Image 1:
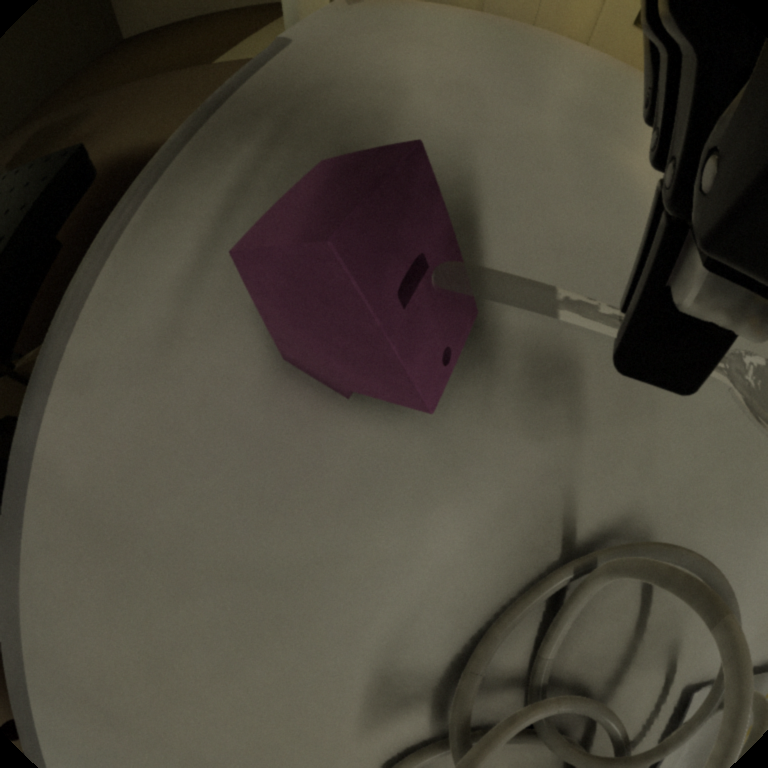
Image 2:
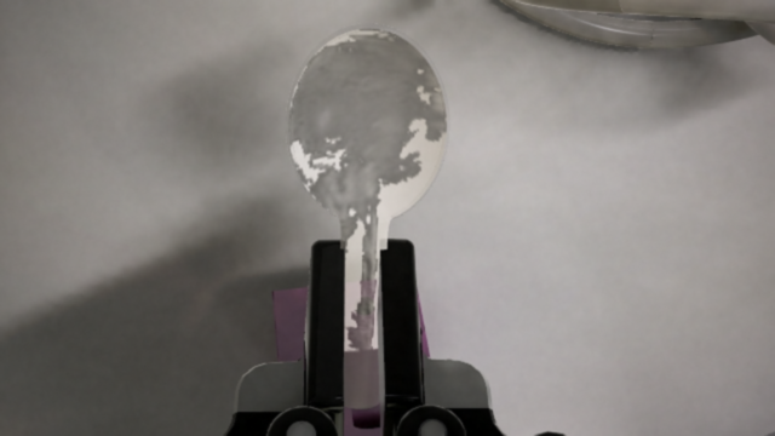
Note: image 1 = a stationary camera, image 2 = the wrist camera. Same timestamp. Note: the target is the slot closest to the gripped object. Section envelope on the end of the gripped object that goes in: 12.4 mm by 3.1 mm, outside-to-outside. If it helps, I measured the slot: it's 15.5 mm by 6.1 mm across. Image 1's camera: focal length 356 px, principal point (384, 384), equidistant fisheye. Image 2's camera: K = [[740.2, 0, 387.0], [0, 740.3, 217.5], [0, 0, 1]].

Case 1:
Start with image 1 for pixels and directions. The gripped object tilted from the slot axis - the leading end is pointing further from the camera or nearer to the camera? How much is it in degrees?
nearer, 8°
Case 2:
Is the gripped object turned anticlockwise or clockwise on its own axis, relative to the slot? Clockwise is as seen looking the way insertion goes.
clockwise
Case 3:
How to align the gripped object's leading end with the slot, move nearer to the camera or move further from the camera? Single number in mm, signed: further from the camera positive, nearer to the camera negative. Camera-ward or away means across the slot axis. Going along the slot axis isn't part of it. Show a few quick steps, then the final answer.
Image 1: leading end at (434, 271), slot at (413, 278)
Image 2: leading end at (358, 405), slot at (380, 416)
Let g be the gap along the axis, d the offset away from image 1's camera, and s the offset downward in image 1
s ≈ -1.9 mm
In image 1 it looks 5.2 mm out along the axis: 0.86 g + 0.51 d + 0.01 s = 5.2
In image 2 it looks -6.4 mm across the axis (right is positive): -0.91 d + 0.42 s = -6.4
Solving: g = 2.4 mm, d = 6.2 mm
Answer: -6.2
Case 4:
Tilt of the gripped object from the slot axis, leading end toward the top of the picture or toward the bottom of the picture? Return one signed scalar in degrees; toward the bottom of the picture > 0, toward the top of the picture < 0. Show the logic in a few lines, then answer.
Leading end at (434, 271)
50 mm back along its center line: (629, 334)
If it were straight, that would be at (641, 298)
The difference has a component of 39.0 px toward the bottom of the picture
At about 4.54 px/mm, that's 39.0 / 4.54 = 8.6 mm
Its back end leans asin(8.6 / 50) = 10° that way, so its leading end points toward the top of the picture
Answer: -10
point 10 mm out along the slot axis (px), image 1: (450, 280)
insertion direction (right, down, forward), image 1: [-0.81, -0.21, 0.54]
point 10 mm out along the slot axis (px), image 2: (382, 406)
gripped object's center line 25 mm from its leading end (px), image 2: (360, 356)
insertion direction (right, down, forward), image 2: [-0.06, 0.49, 0.87]
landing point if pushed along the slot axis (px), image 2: (358, 408)
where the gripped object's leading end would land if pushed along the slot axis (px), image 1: (426, 271)
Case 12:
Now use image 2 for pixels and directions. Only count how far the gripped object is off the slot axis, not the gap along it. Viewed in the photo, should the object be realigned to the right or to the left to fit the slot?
Right
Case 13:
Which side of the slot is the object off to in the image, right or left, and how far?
Left, 6.2 mm
